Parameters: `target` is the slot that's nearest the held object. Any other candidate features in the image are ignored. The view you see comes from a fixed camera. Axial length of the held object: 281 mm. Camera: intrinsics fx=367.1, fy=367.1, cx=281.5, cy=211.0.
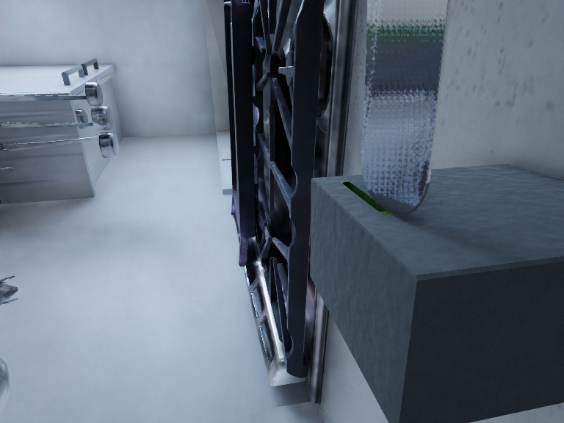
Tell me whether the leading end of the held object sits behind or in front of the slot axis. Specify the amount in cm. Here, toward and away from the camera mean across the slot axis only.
In front, 1.35 cm
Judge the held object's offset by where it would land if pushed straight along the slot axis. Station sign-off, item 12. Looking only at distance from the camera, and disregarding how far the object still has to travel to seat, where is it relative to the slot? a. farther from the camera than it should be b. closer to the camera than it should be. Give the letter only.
b
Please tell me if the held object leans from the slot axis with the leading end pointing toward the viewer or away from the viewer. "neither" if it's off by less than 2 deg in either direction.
neither
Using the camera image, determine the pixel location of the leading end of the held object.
[387, 209]
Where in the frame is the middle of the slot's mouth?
[362, 195]
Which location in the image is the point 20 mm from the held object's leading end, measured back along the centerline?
[393, 136]
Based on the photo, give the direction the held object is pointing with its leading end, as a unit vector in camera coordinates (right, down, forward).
[0.04, 0.93, 0.36]
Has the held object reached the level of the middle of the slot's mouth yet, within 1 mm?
Yes
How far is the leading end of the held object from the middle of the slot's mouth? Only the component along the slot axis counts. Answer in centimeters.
0.06 cm
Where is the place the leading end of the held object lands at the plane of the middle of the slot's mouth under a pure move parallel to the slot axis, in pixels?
[387, 211]
